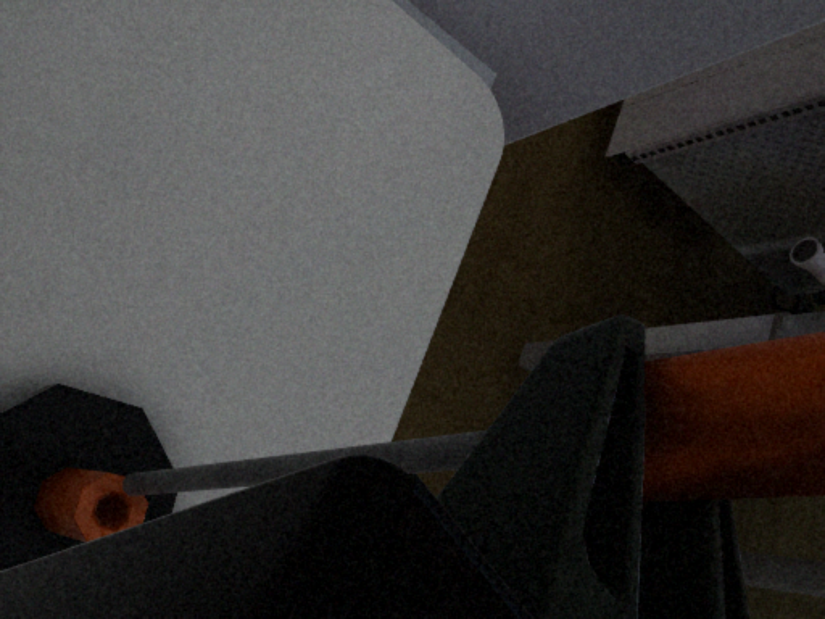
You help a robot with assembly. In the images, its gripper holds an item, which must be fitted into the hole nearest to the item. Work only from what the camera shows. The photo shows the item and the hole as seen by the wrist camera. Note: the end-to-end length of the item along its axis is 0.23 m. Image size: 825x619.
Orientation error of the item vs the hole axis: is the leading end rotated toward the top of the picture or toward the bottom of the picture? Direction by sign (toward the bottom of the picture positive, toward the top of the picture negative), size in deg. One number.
5.9

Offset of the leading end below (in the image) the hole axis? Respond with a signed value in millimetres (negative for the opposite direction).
-8

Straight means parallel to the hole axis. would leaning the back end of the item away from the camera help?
no

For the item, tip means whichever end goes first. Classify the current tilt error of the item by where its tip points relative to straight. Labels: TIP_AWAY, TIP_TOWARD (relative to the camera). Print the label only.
TIP_TOWARD
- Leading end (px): (130, 485)
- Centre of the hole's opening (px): (112, 510)
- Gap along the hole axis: 12 mm
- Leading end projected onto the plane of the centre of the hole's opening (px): (115, 483)
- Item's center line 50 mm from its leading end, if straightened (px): (204, 495)
